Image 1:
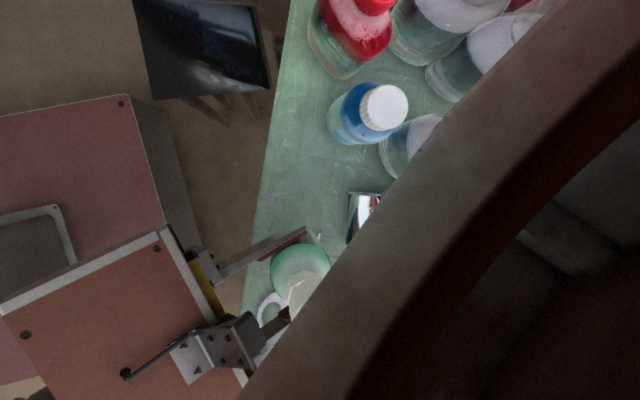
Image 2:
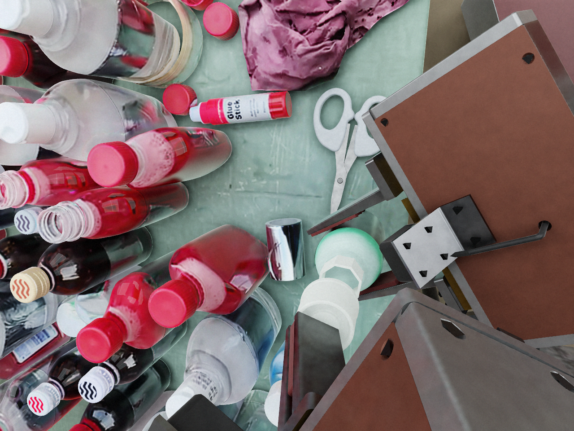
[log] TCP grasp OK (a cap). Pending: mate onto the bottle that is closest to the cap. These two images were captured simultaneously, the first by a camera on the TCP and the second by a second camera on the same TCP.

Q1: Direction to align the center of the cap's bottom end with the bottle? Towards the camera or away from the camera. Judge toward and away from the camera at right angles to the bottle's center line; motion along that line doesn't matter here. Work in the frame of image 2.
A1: towards
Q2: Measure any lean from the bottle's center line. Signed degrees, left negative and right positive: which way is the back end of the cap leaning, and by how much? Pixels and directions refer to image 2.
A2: +3°
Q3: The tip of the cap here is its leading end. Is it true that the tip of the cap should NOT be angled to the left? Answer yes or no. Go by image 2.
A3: yes
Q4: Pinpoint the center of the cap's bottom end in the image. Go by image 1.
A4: [316, 304]
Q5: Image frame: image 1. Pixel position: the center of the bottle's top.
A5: [307, 299]
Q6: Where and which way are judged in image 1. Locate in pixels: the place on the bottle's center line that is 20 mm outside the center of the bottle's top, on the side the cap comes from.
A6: [311, 313]
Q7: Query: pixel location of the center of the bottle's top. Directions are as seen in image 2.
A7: [339, 284]
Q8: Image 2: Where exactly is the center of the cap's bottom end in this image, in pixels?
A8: [329, 303]
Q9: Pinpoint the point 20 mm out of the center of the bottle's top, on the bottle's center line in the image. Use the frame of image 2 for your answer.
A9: [334, 298]
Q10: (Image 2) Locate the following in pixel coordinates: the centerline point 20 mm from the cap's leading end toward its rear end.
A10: [324, 322]
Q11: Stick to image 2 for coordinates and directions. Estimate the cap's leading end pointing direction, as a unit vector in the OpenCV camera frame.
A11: [0.22, -0.26, 0.94]
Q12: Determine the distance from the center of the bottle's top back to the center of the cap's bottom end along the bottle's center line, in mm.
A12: 17.0 mm
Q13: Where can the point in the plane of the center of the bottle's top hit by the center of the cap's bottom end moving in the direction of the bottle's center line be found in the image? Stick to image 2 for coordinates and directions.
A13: [334, 291]
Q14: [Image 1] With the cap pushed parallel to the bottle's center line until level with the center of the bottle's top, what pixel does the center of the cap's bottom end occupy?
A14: [313, 292]
